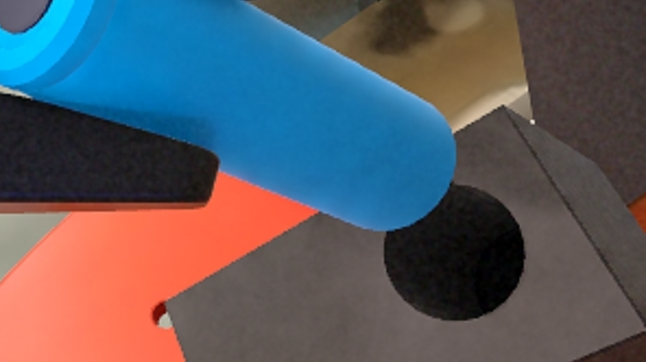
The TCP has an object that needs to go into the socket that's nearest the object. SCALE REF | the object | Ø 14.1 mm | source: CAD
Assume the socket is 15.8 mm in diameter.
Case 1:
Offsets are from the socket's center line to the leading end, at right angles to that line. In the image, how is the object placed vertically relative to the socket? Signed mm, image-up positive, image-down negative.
+6.2 mm
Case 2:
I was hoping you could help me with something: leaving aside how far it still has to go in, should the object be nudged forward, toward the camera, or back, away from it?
back
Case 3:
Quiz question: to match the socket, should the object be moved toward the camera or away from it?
Away from it
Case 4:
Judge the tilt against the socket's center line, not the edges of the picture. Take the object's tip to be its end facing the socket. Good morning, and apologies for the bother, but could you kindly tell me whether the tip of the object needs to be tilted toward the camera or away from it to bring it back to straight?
Away
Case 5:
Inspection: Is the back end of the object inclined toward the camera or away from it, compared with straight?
The back end is inclined 5° away from the camera.
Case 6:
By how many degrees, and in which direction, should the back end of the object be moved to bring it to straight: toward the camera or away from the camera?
5°, toward the camera
